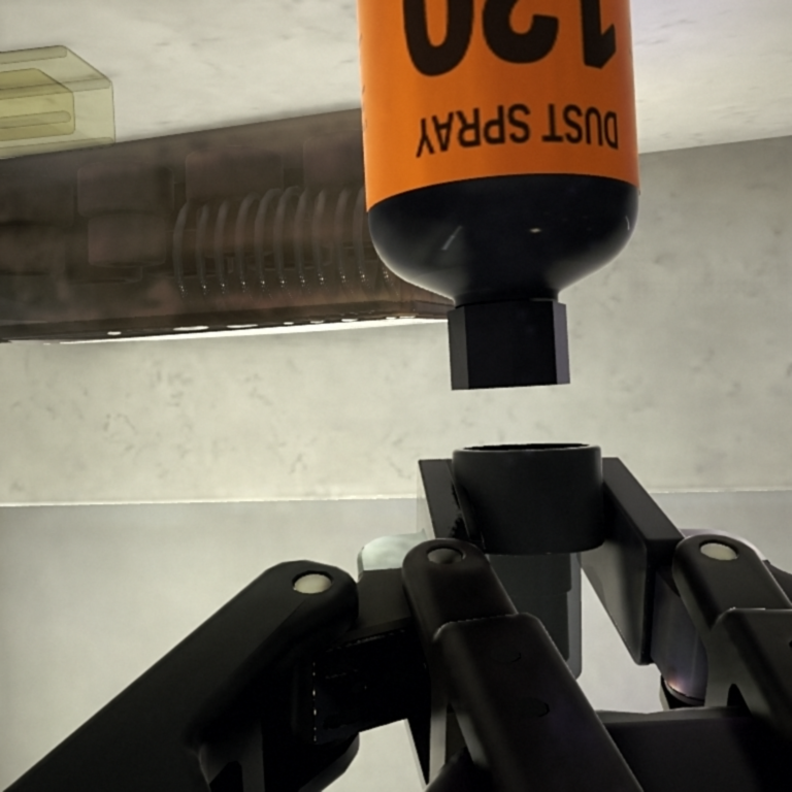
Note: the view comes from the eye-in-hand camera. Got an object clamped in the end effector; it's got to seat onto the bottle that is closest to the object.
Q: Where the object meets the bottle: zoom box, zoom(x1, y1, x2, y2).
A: zoom(330, 270, 710, 650)
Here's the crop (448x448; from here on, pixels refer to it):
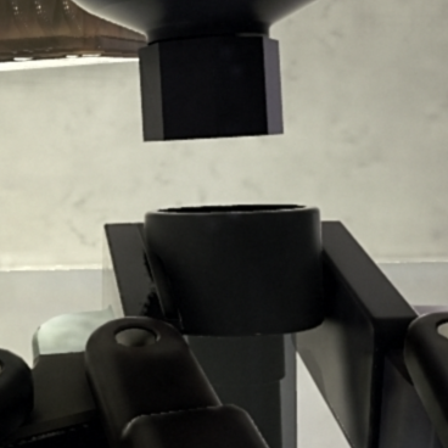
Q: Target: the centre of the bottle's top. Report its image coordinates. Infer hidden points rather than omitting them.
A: (212, 138)
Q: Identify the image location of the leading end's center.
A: (230, 208)
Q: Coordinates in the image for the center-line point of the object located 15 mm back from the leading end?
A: (234, 309)
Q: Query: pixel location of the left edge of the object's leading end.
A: (143, 211)
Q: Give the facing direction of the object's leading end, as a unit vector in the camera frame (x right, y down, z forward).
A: [-0.04, -1.00, 0.01]
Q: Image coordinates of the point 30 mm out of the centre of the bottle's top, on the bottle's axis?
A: (223, 338)
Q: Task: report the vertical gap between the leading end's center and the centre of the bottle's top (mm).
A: 10.6
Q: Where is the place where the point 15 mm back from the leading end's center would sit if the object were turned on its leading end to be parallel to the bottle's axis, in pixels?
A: (236, 308)
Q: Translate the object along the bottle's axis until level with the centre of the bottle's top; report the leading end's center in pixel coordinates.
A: (227, 137)
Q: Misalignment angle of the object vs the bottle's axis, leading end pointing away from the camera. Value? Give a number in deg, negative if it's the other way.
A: 1
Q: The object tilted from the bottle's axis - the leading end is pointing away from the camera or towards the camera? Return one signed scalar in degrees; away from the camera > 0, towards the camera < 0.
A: 1
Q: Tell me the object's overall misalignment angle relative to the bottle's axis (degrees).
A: 2
